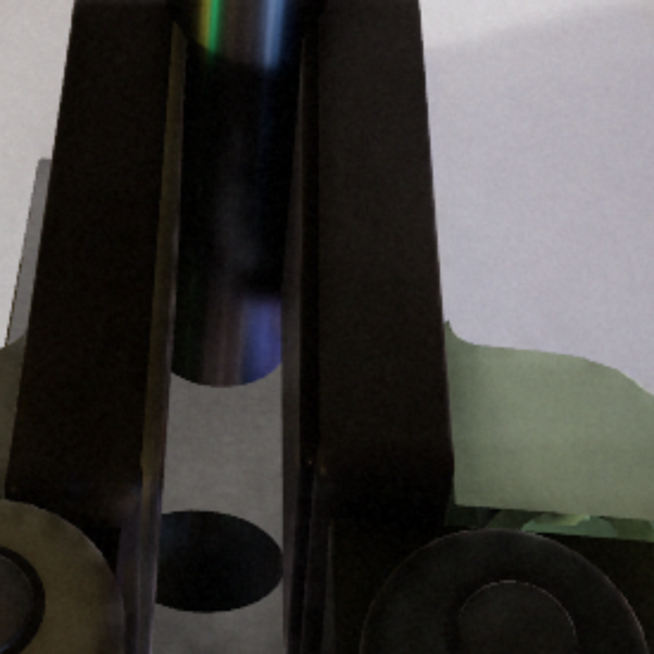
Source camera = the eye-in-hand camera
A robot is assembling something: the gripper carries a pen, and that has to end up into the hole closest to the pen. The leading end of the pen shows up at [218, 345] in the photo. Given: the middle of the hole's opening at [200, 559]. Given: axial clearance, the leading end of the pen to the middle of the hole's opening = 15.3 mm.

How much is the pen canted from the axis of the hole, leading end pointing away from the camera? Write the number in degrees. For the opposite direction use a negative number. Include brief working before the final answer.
If it were straight, the pen would be seen about 61° from end-on
It's seen about 46° from end-on
Its rear end leans 61 - 46 = 15° towards the camera, so its leading end points away from the camera
So: 15
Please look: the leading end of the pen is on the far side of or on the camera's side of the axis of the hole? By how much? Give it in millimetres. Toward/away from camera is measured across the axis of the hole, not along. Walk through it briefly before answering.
Leading end at [218, 345], hole at [200, 559]
Gap along the axis ≈ 15.3 mm
Pushed straight in, it lands at [203, 529]
Its miss has a component of 29.4 px away from the camera
Scale that way ≈ 8.31 px/mm
Offset = 29.4 / 8.31 = 3.5 mm
So: Far side, 3.5 mm
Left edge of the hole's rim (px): [116, 553]
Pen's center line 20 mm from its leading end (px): [237, 112]
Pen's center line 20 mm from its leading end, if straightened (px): [240, 73]
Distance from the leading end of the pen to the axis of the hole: 3.5 mm
